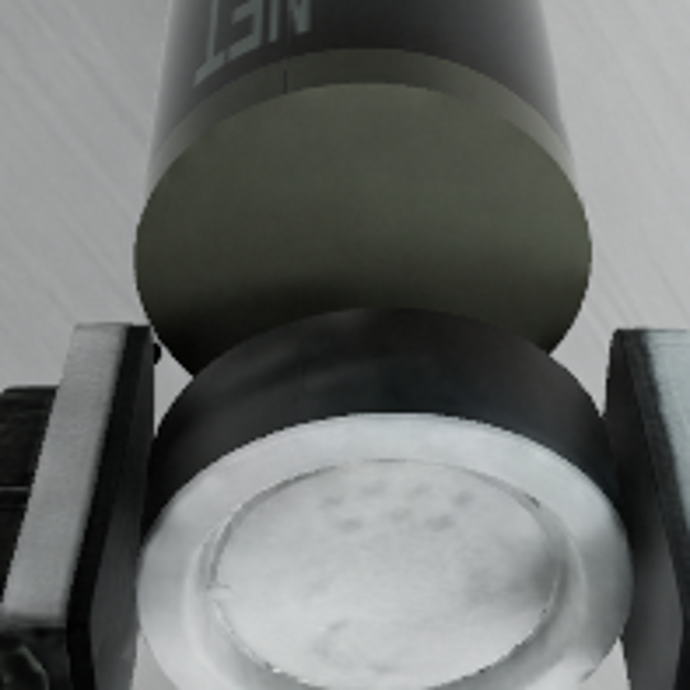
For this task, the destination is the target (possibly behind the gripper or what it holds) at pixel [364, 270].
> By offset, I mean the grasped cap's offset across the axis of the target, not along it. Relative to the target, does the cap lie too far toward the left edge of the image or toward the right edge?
It lies too far toward the right edge.
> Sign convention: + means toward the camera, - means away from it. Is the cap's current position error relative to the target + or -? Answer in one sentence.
The error is -.
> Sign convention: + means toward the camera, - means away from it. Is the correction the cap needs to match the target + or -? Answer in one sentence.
The correction is +.
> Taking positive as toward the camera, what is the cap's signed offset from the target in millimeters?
-14 mm
